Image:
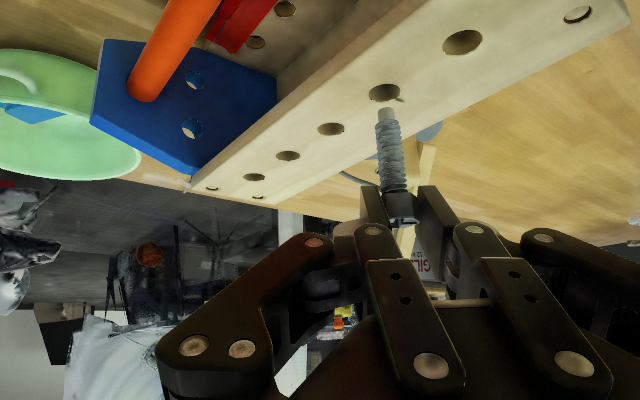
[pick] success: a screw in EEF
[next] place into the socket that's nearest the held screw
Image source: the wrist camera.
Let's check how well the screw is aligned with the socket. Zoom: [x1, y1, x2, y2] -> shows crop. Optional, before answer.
[290, 60, 450, 220]
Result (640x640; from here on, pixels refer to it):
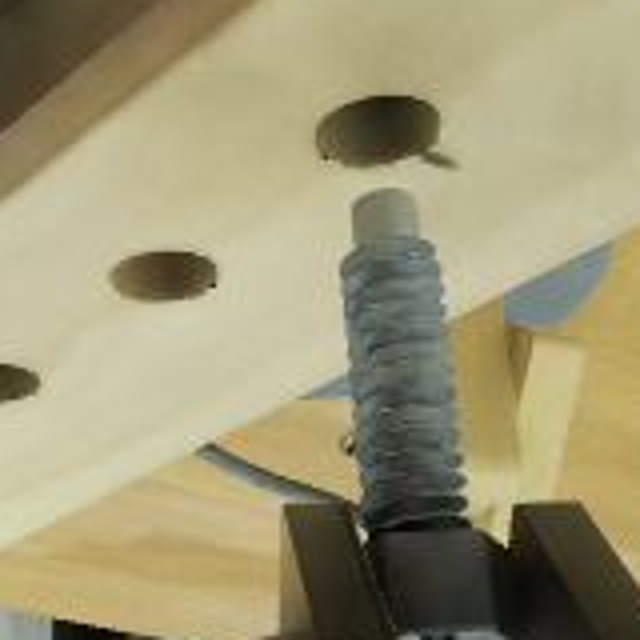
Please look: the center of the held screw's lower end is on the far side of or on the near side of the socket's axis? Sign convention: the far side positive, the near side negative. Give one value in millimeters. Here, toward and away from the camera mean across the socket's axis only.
-2.2
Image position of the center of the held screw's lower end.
[383, 202]
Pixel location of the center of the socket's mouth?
[378, 133]
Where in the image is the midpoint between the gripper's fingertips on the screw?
[424, 593]
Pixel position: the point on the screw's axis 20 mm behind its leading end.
[400, 369]
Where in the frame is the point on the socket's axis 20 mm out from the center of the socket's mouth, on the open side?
[394, 291]
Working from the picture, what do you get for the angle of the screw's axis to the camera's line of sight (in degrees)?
61
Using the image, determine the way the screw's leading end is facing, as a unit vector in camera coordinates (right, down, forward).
[-0.04, -0.95, 0.31]
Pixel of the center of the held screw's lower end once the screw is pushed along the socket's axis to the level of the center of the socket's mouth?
[374, 123]
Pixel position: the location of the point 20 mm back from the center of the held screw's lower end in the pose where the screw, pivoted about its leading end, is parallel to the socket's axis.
[400, 368]
